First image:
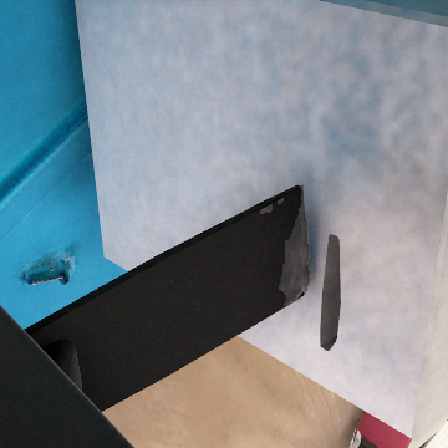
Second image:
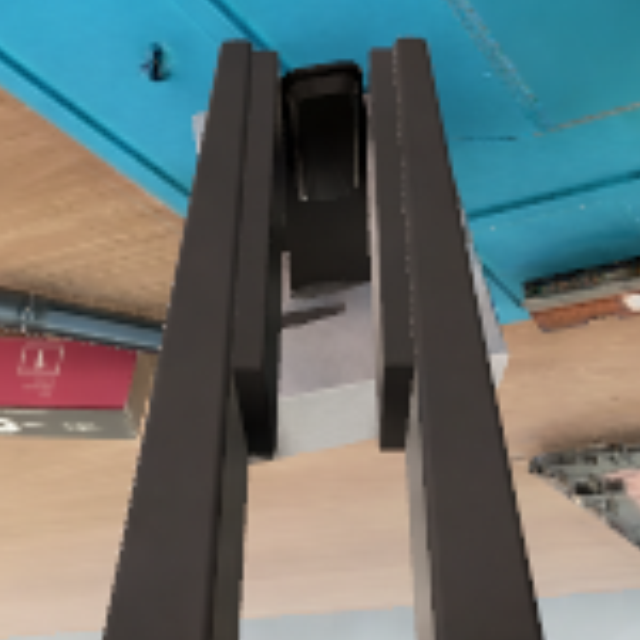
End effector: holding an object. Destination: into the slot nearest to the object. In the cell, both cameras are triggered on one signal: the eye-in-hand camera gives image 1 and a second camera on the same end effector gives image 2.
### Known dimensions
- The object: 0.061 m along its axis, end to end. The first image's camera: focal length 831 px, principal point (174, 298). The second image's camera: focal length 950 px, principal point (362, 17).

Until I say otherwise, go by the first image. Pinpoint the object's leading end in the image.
(309, 240)
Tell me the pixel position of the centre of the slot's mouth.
(331, 296)
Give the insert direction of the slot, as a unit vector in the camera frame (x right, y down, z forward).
[0.75, -0.40, 0.53]
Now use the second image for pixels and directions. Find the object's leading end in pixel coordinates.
(334, 292)
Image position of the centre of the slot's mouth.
(300, 317)
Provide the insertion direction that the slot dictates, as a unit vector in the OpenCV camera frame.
[-0.02, 0.65, 0.76]
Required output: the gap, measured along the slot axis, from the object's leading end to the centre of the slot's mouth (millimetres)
0.7
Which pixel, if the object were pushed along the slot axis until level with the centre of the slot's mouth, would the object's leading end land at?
(334, 293)
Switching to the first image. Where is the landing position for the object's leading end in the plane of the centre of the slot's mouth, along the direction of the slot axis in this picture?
(313, 238)
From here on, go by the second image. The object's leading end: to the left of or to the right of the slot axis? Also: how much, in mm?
5.8 mm right
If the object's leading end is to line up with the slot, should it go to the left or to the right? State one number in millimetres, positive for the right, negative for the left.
-5.8
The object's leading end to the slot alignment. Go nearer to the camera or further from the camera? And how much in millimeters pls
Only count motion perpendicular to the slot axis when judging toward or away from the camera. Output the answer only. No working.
3.9 mm nearer
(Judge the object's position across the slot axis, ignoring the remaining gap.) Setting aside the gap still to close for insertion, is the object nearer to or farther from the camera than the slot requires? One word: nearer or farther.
farther
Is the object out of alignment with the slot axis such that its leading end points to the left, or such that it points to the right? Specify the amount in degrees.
1.0° right
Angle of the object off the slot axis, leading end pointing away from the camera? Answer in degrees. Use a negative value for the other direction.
-0.7
